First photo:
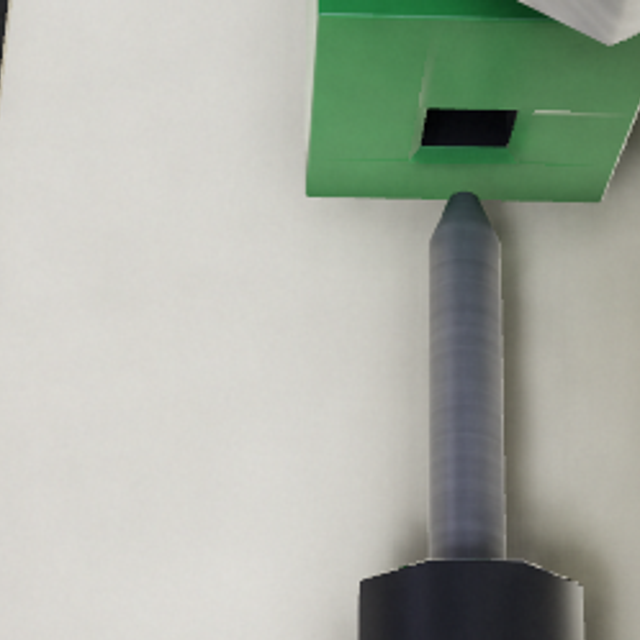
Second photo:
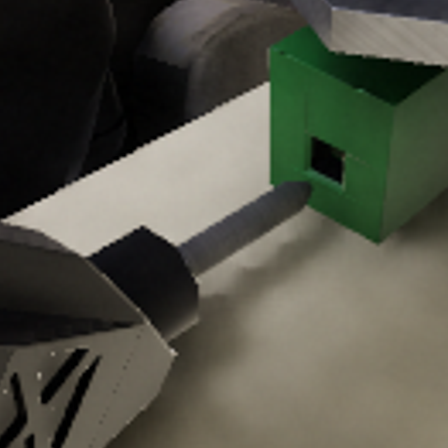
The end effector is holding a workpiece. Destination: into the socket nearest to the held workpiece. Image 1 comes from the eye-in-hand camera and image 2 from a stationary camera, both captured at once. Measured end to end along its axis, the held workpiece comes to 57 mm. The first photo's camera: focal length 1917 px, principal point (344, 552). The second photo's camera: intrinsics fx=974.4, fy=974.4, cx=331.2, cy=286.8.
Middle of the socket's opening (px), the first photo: (469, 133)
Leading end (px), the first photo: (463, 195)
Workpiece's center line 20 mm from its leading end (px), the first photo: (466, 460)
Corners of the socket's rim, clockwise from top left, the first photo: (427, 110), (518, 111), (509, 156), (421, 154)
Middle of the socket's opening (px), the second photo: (325, 162)
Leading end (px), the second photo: (309, 186)
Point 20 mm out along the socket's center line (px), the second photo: (231, 228)
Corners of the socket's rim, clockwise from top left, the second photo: (309, 136), (342, 153), (340, 188), (309, 171)
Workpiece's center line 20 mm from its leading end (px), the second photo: (213, 245)
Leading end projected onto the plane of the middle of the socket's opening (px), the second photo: (324, 175)
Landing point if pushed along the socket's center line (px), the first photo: (463, 150)
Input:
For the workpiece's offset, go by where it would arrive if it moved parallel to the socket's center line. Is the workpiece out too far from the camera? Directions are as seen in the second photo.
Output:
Yes
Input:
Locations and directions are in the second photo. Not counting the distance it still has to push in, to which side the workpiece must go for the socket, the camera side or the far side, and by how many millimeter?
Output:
To the camera side, 2.1 mm.
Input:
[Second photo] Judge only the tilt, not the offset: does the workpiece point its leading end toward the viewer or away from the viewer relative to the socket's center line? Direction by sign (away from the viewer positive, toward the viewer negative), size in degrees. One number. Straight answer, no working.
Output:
+3
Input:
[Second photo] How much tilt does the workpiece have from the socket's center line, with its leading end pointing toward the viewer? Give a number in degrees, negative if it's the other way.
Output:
-3
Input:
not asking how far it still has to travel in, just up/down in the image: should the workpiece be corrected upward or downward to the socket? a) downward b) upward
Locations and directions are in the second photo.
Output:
b
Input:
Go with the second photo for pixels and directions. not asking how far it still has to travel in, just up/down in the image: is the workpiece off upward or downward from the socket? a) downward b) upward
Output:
a
